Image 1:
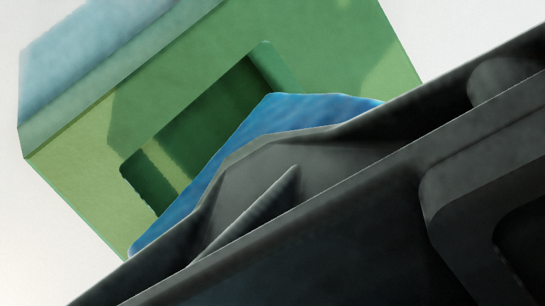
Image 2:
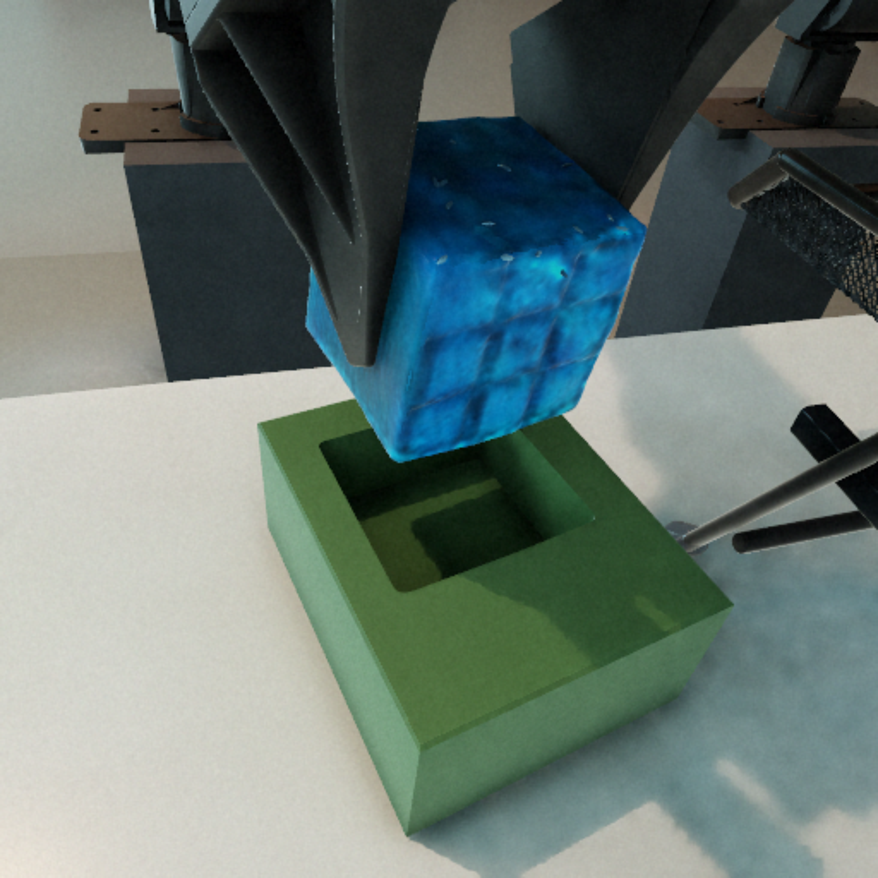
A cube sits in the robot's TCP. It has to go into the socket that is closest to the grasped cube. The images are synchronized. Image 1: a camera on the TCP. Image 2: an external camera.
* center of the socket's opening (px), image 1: (252, 176)
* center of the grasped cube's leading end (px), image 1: (268, 239)
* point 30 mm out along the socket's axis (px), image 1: (292, 201)
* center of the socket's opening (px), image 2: (453, 481)
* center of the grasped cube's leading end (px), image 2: (441, 368)
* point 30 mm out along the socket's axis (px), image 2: (463, 408)
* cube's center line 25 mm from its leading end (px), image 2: (458, 299)
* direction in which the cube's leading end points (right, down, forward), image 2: [-0.18, 0.66, 0.73]
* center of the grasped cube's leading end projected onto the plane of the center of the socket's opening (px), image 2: (431, 455)
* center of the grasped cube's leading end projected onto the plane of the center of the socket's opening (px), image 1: (224, 203)
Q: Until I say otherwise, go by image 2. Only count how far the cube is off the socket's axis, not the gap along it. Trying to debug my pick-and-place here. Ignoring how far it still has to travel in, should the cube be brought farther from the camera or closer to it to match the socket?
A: Closer
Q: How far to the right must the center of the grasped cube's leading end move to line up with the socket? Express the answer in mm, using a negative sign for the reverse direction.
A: 8
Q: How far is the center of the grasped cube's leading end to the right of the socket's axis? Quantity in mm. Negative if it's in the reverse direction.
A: -8
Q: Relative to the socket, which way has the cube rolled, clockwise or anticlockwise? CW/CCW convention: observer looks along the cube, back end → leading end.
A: anticlockwise
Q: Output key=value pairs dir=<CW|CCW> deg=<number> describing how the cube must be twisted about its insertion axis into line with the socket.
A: dir=CW deg=3
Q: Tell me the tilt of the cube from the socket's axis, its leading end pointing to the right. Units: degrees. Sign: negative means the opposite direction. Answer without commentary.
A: -6
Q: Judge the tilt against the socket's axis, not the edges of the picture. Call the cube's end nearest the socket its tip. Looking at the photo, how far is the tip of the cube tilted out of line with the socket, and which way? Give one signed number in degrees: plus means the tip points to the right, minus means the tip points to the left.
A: -6°
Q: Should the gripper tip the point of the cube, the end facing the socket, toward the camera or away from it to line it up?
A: Toward the camera
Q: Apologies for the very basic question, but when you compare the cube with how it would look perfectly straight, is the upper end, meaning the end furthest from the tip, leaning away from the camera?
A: No
